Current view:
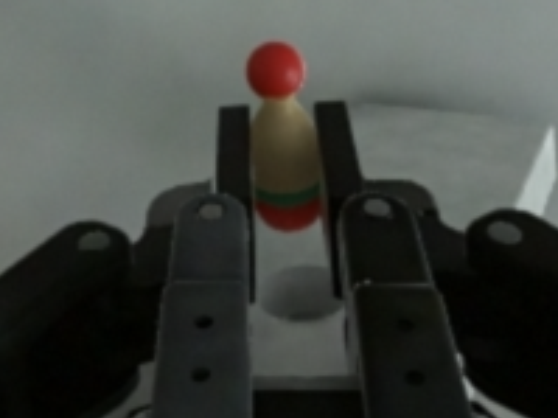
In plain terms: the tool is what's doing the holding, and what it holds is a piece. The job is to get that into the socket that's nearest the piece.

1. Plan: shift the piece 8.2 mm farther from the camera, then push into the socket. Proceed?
Not yet. Tilt the piece's rear end 8 deg farther from the camera, pivoting on its leading end. Then make that move, and push it straight in.
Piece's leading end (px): [290, 215]
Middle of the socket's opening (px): [303, 292]
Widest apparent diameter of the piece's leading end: 63 px
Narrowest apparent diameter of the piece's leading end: 40 px
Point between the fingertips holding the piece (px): [284, 140]
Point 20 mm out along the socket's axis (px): [293, 208]
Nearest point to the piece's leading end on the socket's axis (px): [292, 195]
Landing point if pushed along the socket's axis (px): [301, 315]
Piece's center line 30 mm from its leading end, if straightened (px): [274, 79]
